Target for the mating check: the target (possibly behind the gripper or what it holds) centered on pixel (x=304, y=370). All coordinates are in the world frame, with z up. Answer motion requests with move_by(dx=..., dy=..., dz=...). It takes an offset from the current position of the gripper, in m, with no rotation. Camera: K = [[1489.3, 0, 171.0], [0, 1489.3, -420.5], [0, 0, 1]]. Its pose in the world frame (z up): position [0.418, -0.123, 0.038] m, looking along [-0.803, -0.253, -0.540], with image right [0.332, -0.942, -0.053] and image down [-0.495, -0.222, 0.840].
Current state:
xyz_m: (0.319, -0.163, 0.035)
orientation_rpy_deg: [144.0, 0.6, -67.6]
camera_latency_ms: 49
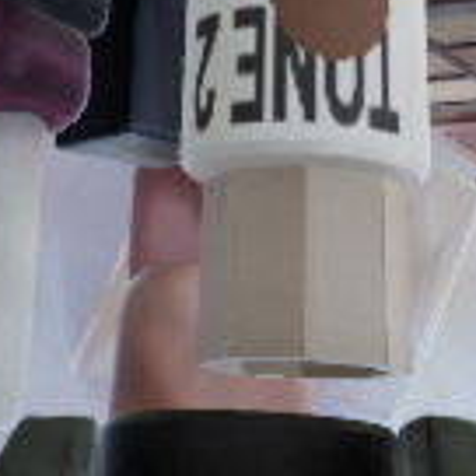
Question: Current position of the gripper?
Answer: (0.319, -0.163, 0.035)
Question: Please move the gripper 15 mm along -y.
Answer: move_by(dx=0.000, dy=-0.015, dz=0.000)
